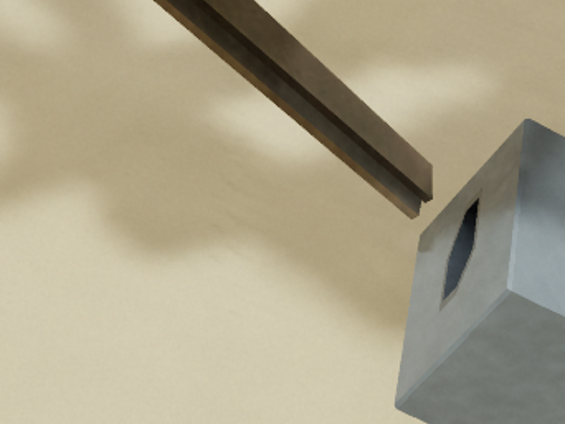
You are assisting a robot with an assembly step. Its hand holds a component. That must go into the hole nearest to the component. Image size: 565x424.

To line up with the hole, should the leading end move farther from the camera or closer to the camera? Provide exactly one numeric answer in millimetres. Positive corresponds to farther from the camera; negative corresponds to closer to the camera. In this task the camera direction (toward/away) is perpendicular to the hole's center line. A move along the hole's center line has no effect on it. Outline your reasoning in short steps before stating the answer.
Leading end at (426, 196), hole at (461, 248)
Gap along the axis ≈ 6.4 mm
Pushed straight in, it lands at (465, 215)
Its miss has a component of 11.4 px farther from the camera
Scale that way ≈ 2.26 px/mm
Offset = 11.4 / 2.26 = 5.0 mm
Answer: -5.0
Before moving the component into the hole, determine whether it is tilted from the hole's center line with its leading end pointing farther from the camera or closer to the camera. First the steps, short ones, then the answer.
If it were straight, the component would be seen about 73° from end-on
It's seen about 63° from end-on
Its rear end leans 73 - 63 = 10° closer to the camera, so its leading end points farther from the camera
Answer: farther
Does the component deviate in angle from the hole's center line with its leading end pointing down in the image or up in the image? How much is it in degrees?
down, 13 deg
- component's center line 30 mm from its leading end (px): (277, 65)
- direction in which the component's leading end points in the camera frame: [0.63, 0.62, 0.47]
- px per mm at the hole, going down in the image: 7.2
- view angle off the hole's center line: 71 deg
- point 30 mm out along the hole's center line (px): (271, 156)
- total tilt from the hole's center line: 17 deg
